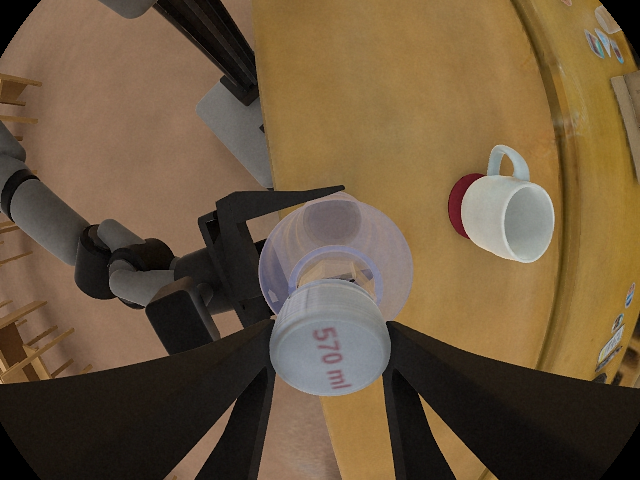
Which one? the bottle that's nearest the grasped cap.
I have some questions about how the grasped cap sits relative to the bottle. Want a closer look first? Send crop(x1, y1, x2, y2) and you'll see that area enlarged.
crop(200, 220, 390, 410)
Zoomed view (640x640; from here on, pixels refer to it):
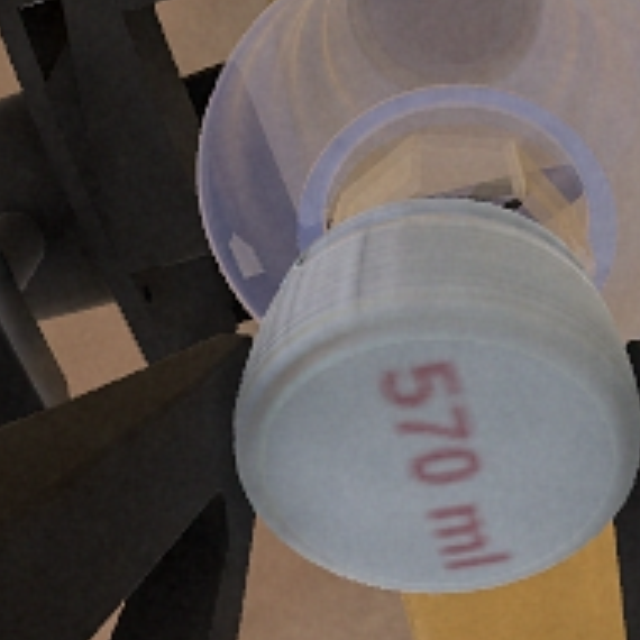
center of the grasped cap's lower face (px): [437, 343]
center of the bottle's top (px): [457, 307]
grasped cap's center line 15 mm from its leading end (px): [438, 448]
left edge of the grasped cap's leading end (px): [270, 342]
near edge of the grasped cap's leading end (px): [435, 193]
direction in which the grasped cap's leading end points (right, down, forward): [0.02, -0.29, 0.96]
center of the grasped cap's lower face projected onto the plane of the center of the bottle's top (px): [437, 334]
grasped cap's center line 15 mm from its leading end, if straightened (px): [435, 436]
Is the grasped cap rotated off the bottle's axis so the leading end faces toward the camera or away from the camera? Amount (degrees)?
toward, 5°
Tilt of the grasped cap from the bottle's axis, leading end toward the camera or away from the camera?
toward
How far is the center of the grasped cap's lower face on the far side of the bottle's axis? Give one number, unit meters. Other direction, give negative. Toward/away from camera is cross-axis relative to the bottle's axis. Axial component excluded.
0.003
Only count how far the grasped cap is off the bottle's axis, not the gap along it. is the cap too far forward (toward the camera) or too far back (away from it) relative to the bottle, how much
too far back, 3 mm
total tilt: 5°
